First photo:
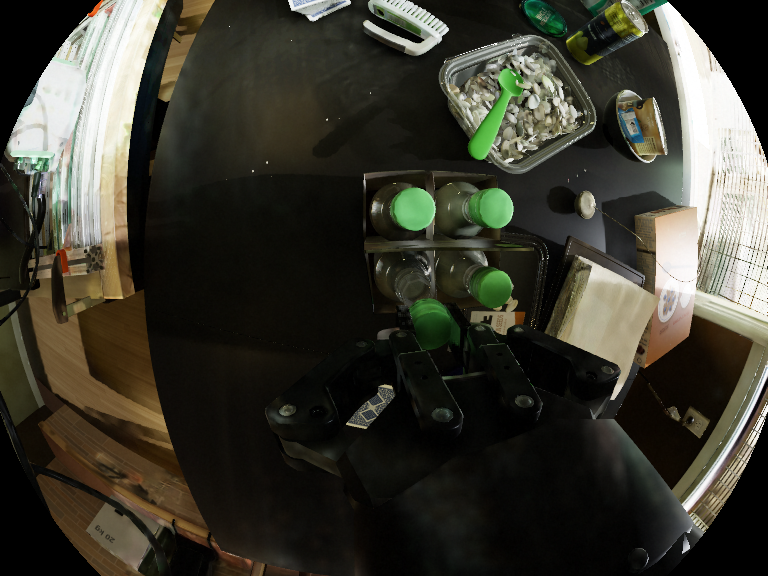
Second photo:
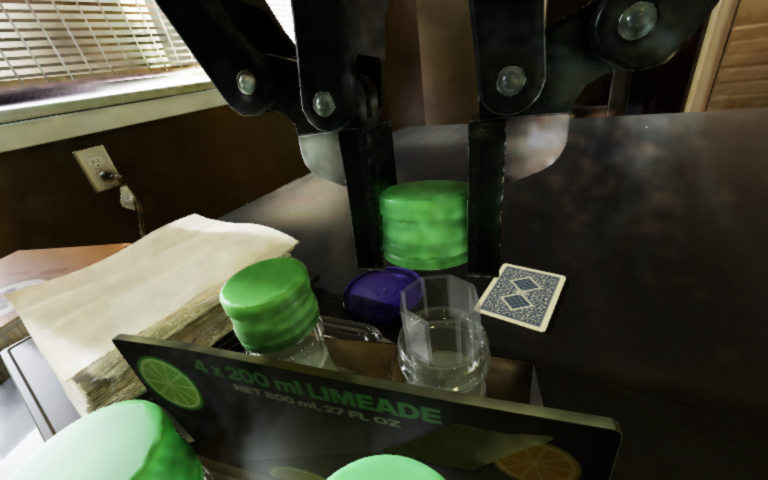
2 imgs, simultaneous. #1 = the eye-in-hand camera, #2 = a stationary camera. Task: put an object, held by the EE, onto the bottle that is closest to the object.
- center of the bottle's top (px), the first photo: (417, 294)
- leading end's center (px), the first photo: (425, 316)
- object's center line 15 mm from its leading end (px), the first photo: (430, 329)
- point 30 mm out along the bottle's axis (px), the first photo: (428, 310)
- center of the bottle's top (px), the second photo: (437, 297)
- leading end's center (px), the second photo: (429, 251)
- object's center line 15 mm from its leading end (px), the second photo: (426, 197)
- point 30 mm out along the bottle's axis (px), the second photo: (427, 181)
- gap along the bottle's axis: 5.6 mm
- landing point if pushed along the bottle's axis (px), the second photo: (430, 268)
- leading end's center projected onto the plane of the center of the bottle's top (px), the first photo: (424, 313)
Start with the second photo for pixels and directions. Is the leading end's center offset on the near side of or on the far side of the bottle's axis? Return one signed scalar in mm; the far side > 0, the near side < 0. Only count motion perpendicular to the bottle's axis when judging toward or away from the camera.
13.1
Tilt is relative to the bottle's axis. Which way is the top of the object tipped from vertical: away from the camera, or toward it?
away
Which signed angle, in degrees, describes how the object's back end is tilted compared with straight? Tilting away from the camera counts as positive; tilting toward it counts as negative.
+9°
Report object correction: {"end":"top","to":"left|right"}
{"end":"top","to":"left"}
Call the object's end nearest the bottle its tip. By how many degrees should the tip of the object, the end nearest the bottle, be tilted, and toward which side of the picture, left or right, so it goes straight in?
3° to the right
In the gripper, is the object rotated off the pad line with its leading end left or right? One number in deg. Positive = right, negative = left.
0
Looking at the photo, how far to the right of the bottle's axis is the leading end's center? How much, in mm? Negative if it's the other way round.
-1.1
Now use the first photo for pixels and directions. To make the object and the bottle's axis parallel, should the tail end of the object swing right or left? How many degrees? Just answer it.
0°
